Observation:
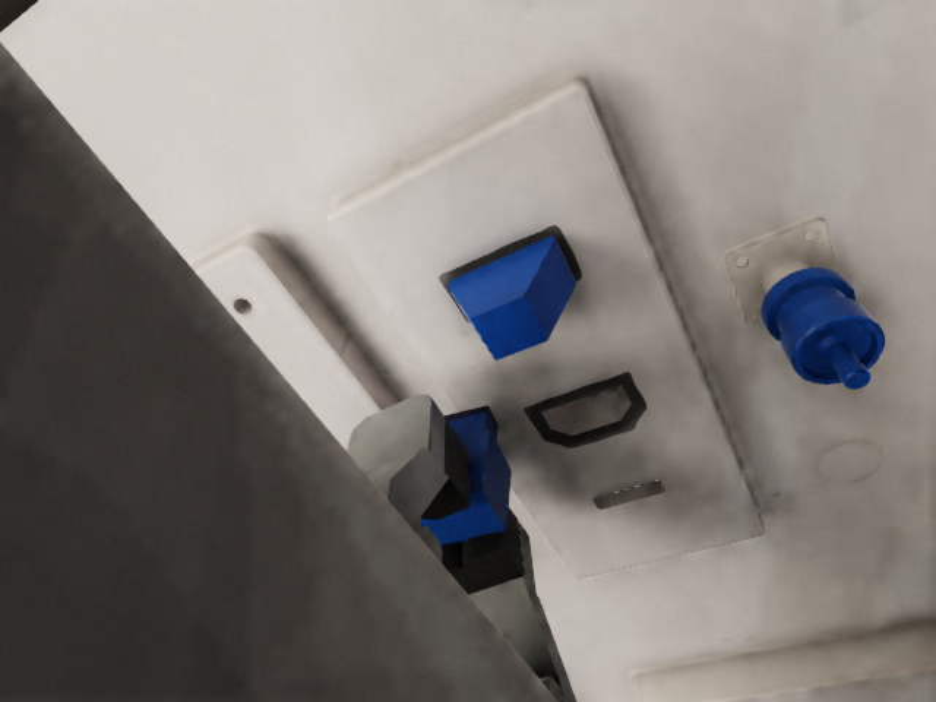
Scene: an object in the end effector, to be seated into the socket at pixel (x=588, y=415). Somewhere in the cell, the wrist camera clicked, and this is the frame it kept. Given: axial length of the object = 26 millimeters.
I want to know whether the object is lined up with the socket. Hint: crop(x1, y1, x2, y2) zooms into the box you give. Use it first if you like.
crop(180, 170, 690, 680)
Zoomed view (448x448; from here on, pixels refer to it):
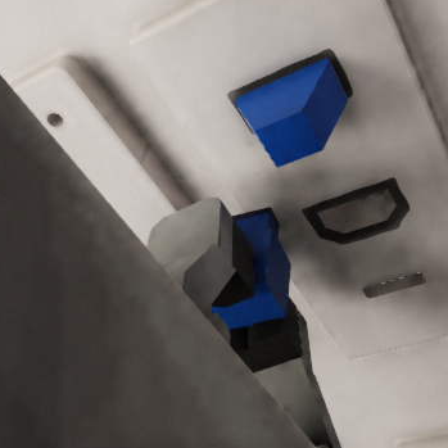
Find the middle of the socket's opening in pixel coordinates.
(358, 215)
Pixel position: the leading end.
(246, 225)
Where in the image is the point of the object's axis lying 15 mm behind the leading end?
(237, 270)
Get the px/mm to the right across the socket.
4.2
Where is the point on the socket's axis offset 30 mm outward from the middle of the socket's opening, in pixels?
(369, 316)
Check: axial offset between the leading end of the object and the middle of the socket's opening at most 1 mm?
Yes
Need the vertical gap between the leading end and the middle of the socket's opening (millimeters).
1
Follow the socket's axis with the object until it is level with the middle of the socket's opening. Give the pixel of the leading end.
(246, 223)
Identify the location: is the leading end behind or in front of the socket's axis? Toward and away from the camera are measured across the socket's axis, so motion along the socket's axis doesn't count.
Behind
